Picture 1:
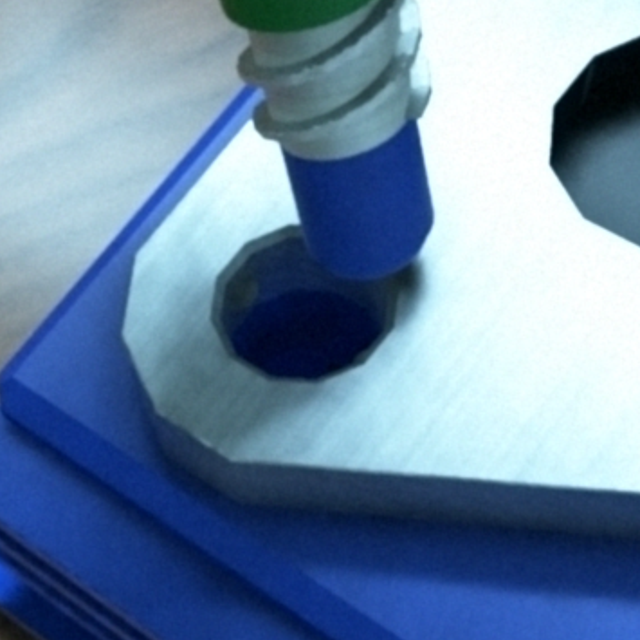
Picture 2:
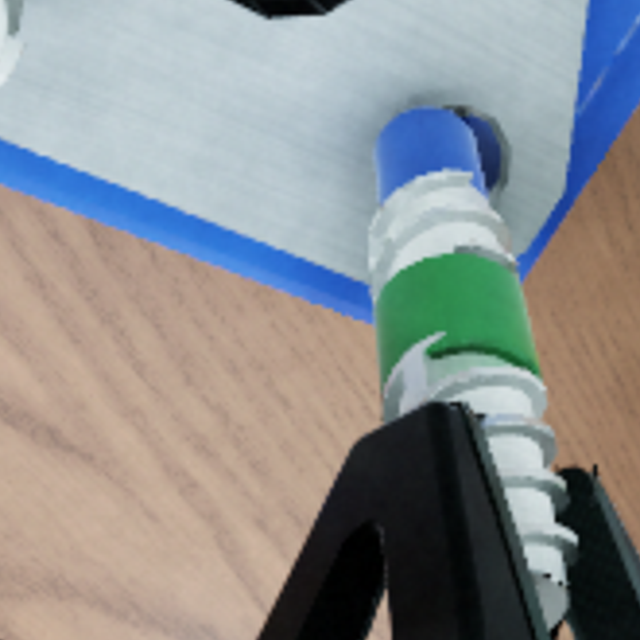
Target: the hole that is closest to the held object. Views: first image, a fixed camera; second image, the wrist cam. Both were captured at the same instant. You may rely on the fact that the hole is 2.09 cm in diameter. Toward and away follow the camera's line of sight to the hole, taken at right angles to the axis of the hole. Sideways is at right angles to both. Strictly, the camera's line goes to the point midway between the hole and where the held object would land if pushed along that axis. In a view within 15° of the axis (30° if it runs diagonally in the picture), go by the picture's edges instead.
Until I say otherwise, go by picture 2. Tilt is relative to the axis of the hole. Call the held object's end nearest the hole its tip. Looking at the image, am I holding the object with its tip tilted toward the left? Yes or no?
No
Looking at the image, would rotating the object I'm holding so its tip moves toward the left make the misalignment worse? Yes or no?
No
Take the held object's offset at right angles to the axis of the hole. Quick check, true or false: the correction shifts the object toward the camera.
False
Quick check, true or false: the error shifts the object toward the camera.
True
